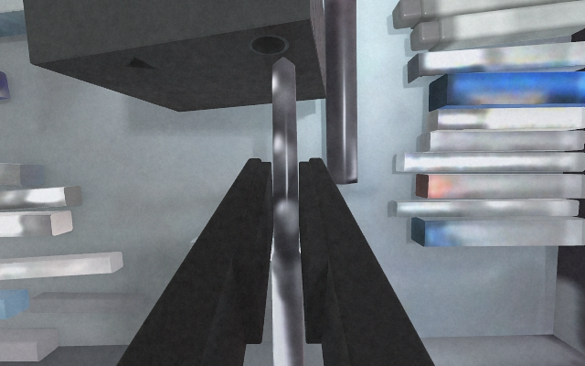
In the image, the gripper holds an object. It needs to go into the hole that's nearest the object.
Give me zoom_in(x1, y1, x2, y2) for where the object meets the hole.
zoom_in(180, 0, 330, 150)
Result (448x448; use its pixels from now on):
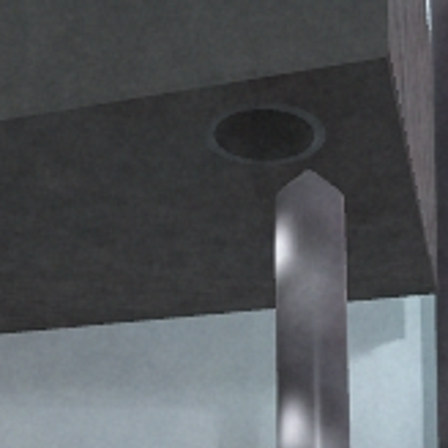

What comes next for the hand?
Swing the object's tail end 7 degrees away from the camera, pivoting on its leading end. Move the object 4.9 mm left. Then push it straight in.

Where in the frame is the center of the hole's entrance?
x=264, y=136

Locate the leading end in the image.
x=309, y=172

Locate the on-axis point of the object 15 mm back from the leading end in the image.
x=311, y=299

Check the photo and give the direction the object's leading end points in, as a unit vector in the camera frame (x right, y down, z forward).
[-0.02, -1.00, 0.05]

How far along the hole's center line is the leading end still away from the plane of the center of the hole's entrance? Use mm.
3.8 mm

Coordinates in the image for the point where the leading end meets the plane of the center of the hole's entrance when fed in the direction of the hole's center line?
x=307, y=138
